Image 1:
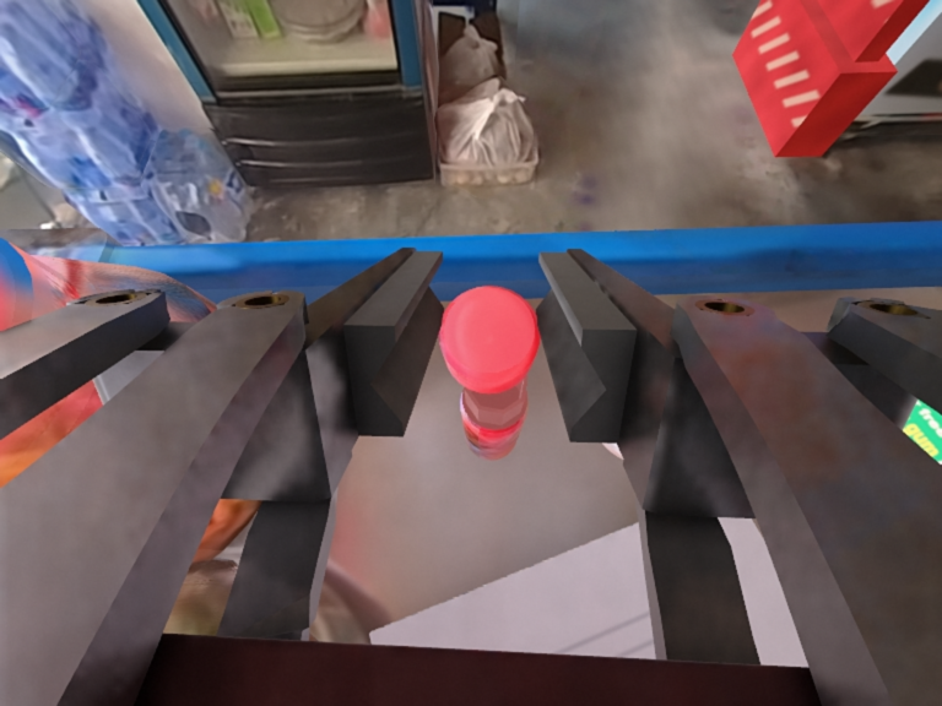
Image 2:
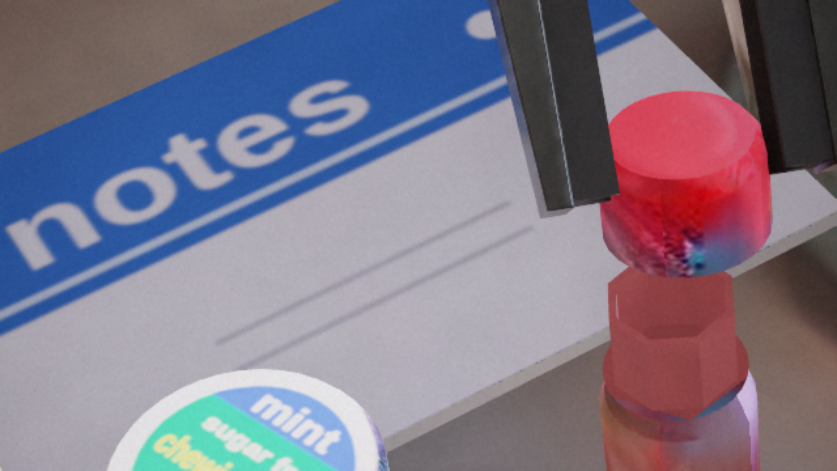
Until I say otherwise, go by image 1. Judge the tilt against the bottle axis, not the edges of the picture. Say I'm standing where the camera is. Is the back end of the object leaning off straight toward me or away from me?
Toward

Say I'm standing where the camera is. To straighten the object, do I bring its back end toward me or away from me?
Away

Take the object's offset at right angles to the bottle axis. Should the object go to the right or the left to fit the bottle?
It should go to the right.

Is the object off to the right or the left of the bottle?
It's off to the left.

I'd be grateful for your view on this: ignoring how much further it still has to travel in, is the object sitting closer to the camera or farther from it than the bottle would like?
farther
